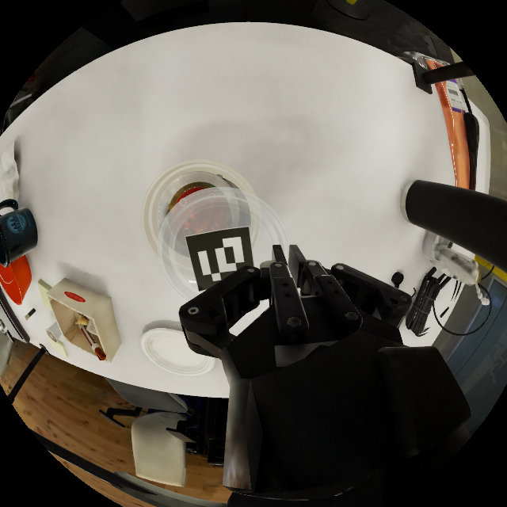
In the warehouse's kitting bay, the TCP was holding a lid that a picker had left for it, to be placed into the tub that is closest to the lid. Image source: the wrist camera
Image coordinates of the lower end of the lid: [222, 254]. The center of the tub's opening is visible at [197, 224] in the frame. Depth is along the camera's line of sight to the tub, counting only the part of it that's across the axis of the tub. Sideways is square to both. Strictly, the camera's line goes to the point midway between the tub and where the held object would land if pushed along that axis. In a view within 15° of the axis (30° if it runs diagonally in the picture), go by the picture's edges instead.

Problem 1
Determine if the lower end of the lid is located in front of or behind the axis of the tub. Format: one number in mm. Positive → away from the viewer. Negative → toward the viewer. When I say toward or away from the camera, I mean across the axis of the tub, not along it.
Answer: 13

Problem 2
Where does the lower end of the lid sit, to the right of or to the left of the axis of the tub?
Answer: right

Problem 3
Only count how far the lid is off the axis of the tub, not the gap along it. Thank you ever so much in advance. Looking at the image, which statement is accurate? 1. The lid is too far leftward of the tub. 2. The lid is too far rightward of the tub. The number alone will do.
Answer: 2
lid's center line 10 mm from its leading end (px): [221, 259]
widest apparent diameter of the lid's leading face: 112 px
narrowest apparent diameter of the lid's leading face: 104 px
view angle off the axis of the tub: 20°
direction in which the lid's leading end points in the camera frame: [-0.04, -0.38, 0.92]

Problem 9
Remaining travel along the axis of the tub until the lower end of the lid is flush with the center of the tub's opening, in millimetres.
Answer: Unclear at this size: about 0 to 13 mm. A closer look would settle it.
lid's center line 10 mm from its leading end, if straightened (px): [221, 259]
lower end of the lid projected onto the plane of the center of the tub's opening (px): [223, 253]
